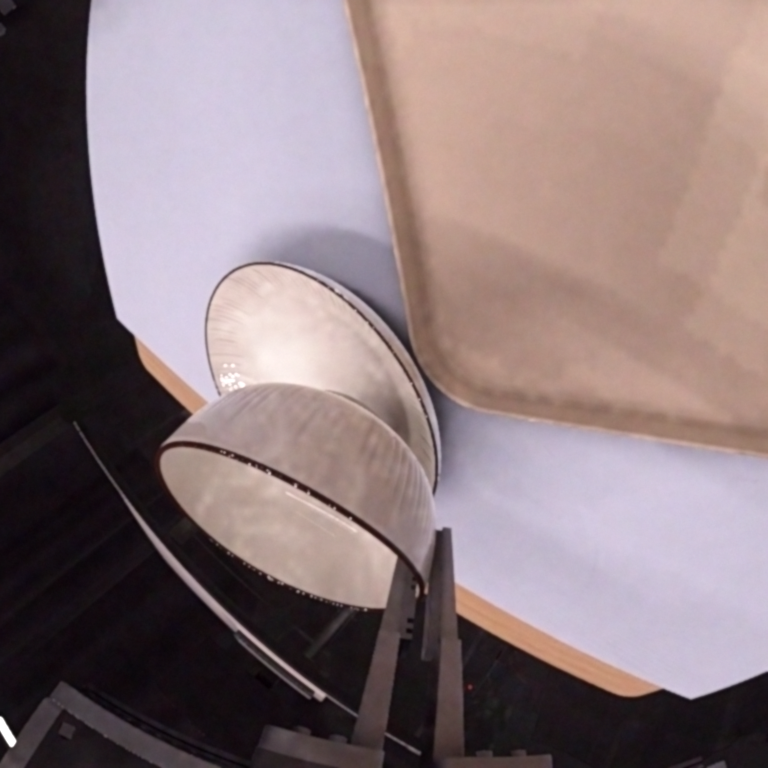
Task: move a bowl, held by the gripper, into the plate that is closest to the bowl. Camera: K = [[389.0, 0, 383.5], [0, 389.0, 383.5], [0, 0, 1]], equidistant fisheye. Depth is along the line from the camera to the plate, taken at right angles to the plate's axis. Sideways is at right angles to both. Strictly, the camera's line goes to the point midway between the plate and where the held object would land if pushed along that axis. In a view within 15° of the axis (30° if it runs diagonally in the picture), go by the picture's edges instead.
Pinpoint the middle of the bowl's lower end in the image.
(341, 432)
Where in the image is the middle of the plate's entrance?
(297, 416)
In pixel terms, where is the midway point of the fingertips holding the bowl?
(425, 537)
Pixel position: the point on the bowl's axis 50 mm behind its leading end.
(293, 518)
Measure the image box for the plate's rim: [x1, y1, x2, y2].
[205, 265, 434, 530]
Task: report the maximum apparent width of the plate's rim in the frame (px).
306 px
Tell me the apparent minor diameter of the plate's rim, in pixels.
169 px
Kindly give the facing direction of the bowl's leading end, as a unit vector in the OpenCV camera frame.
[0.32, -0.63, 0.71]
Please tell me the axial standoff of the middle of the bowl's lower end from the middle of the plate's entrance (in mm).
10 mm
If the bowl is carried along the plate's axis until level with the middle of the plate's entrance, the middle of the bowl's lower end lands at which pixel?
(353, 421)
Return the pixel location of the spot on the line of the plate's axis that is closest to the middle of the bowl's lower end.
(284, 425)
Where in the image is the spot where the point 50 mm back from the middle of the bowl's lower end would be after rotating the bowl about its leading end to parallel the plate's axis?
(266, 498)
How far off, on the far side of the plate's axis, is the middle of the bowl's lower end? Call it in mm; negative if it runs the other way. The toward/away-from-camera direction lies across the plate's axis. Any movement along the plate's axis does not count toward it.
-40
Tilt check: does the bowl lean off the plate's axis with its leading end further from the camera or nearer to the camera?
Further
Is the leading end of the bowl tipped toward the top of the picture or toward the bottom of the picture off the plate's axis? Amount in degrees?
Up, 15 degrees
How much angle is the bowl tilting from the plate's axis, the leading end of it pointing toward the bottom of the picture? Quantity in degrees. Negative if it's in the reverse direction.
-15
